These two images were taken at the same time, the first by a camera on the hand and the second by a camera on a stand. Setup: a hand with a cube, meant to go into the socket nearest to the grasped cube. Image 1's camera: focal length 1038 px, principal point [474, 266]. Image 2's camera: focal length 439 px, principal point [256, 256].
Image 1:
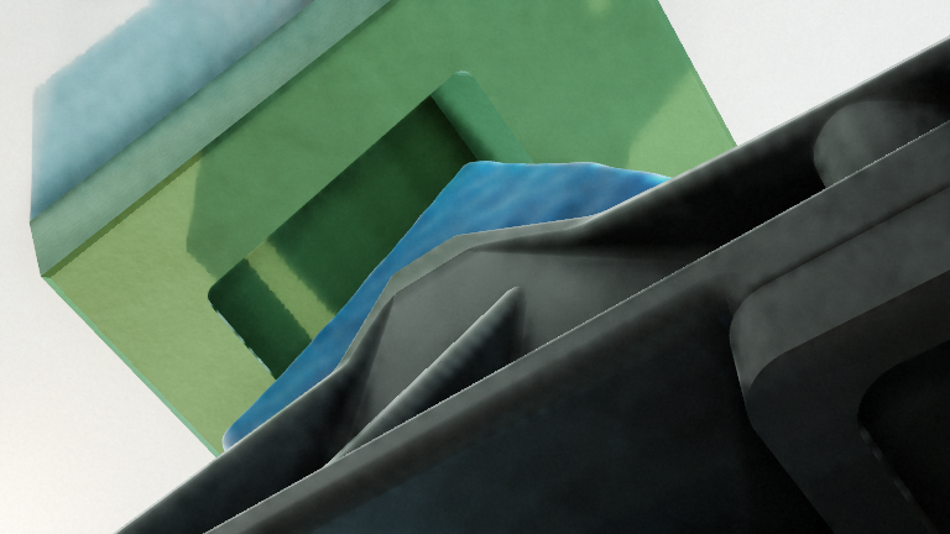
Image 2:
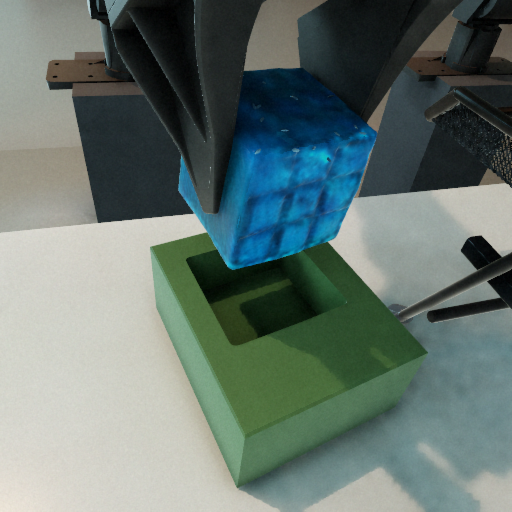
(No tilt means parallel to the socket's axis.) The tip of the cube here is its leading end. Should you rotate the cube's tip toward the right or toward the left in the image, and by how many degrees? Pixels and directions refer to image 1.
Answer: Toward the right, 4°
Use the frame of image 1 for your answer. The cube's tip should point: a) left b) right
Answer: b
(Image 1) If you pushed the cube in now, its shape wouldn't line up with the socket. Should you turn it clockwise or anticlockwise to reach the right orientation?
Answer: Turn it clockwise.
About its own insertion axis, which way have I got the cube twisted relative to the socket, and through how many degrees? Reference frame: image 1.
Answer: Counterclockwise, through 3 degrees.
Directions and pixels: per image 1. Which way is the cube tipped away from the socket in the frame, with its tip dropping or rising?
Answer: dropping
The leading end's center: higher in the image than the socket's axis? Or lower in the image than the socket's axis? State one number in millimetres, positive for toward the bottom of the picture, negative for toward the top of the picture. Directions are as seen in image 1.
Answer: 8.3
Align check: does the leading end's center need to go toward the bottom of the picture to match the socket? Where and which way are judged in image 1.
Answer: no
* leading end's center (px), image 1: [468, 418]
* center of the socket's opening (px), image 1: [439, 307]
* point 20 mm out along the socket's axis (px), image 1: [483, 335]
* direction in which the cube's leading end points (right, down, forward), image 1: [-0.47, -0.09, 0.88]
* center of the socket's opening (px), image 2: [264, 280]
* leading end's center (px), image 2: [257, 214]
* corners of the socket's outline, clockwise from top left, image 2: [183, 258], [287, 229], [349, 303], [232, 347]
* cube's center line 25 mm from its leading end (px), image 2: [267, 174]
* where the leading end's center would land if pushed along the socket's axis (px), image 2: [251, 265]
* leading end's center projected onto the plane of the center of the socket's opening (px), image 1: [391, 355]
